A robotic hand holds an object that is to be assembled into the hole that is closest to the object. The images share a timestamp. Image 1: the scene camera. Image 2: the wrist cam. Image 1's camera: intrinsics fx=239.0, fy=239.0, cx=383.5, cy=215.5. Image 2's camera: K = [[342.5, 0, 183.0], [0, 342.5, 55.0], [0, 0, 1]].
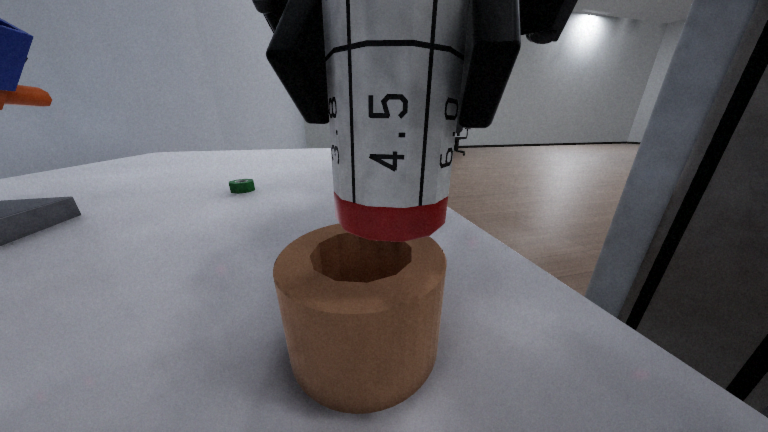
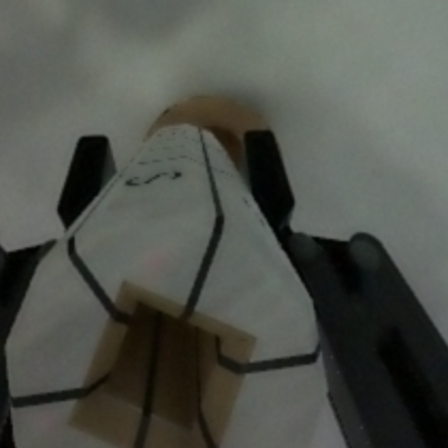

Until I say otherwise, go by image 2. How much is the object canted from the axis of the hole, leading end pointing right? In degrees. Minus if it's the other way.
+1
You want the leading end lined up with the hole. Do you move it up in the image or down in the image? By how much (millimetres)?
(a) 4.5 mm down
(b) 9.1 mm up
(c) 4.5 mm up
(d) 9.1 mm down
a
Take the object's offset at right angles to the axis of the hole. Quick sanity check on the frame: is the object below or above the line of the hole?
Above
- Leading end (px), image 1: (390,219)
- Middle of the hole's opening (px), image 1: (362,251)
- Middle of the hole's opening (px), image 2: (210,170)
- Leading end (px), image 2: (182,167)
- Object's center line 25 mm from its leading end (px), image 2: (180,189)
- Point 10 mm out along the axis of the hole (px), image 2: (213,177)
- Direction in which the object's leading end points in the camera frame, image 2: [0.02, 0.09, 1.00]
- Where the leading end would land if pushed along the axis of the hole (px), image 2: (182,158)
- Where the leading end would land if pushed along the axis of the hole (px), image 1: (389,262)
